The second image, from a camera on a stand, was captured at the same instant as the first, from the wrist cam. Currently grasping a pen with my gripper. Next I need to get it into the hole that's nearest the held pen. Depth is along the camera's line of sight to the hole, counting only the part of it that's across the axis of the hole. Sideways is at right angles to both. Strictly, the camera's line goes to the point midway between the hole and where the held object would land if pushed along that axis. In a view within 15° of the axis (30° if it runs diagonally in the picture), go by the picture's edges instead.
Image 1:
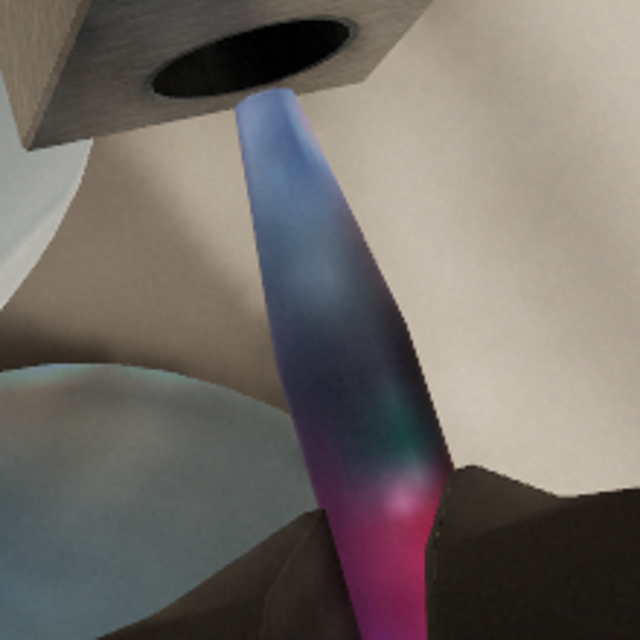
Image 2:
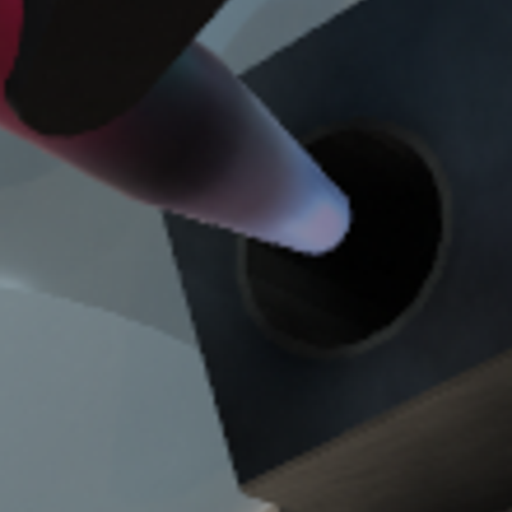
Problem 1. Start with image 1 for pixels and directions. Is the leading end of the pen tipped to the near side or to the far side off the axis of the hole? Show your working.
If it were straight, the pen would be seen about 76° from end-on
It's seen about 73° from end-on
Its back end leans 76 - 73 = 3° to the near side, so its leading end points to the far side
So: far side
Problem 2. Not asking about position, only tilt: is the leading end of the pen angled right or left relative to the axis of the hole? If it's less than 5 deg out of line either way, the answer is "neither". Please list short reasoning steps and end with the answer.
Leading end at (263, 100)
30 mm back along its center line: (393, 510)
If it were straight, that would be at (384, 514)
The difference has a component of 9.2 px right
At about 14.84 px/mm, that's 9.2 / 14.84 = 0.6 mm
Its back end leans asin(0.6 / 30) = 1° that way, so its leading end points left
So: neither
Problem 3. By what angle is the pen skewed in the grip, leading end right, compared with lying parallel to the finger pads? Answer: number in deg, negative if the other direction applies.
-2
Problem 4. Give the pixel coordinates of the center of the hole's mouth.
(250, 60)
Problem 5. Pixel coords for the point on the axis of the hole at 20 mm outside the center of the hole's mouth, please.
(330, 330)
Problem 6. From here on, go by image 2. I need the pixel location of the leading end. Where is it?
(319, 220)
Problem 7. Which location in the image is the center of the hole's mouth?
(340, 237)
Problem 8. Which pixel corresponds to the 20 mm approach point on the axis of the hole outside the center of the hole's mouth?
(159, 142)
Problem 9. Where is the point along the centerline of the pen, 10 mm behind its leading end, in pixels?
(239, 169)
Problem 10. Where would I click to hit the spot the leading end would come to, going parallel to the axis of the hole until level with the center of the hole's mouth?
(345, 234)
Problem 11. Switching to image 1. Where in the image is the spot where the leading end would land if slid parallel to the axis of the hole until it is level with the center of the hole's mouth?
(251, 58)
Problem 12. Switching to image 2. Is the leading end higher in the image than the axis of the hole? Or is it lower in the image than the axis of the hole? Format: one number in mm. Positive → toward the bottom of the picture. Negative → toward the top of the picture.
-0.3
